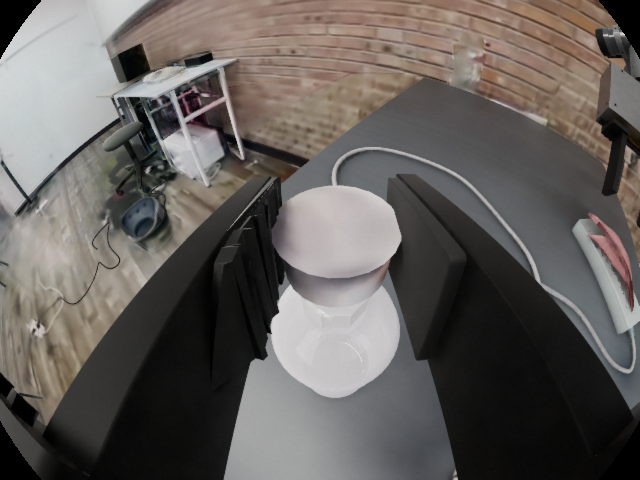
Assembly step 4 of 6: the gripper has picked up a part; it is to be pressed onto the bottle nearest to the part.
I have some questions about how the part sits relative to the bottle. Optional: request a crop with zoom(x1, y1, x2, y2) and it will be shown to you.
zoom(250, 190, 410, 350)
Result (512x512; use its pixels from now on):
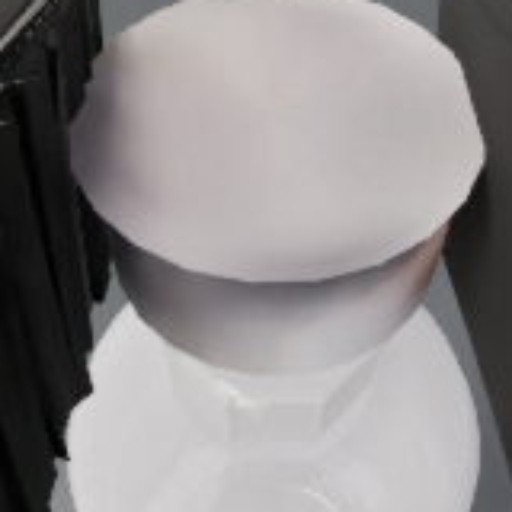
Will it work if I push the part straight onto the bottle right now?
No. Swing the part's top 5.8 deg nearer to the camera, pivoting on its bottom. Then push it straight on.
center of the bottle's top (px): [272, 301]
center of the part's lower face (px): [275, 231]
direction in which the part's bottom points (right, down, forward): [0.04, 0.68, 0.73]
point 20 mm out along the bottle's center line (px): [271, 201]
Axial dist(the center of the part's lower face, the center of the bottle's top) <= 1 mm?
no
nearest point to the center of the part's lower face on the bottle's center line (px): [271, 230]
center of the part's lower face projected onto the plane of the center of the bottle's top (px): [275, 302]
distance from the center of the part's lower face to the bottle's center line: 0.4 mm
